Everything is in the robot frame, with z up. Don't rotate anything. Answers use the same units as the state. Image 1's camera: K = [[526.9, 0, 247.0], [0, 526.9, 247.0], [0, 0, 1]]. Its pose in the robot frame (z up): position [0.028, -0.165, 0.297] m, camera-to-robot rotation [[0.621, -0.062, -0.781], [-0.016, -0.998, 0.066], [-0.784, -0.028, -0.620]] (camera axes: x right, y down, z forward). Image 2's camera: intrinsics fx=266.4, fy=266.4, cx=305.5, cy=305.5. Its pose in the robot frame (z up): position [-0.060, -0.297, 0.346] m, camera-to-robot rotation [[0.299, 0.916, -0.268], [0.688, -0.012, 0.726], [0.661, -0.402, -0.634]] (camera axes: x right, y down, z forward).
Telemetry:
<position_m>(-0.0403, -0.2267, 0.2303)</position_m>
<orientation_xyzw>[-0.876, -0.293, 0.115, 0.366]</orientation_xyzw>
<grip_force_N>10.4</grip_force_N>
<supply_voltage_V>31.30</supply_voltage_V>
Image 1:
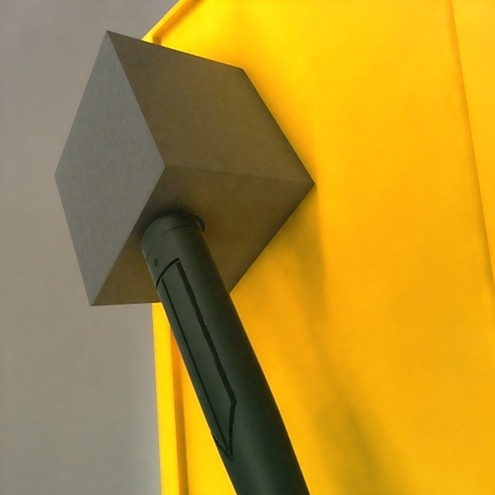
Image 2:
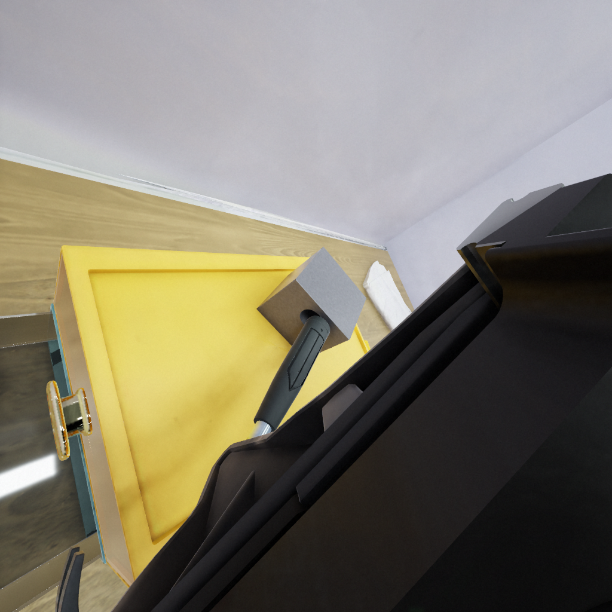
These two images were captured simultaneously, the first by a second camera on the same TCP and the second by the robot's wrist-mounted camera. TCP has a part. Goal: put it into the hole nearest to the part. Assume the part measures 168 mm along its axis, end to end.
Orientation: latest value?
[-0.876, -0.293, 0.115, 0.366]
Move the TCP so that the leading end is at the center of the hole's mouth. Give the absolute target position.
(-0.0443, -0.2286, 0.2264)
